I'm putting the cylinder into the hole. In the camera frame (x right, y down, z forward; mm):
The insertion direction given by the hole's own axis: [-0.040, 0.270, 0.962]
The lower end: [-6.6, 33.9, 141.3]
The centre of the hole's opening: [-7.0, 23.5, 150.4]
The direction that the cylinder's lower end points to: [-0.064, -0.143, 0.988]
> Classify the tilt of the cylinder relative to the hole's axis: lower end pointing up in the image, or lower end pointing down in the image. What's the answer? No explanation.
up
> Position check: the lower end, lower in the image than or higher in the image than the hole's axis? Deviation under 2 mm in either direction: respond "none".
lower
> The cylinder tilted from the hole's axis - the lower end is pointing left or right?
left
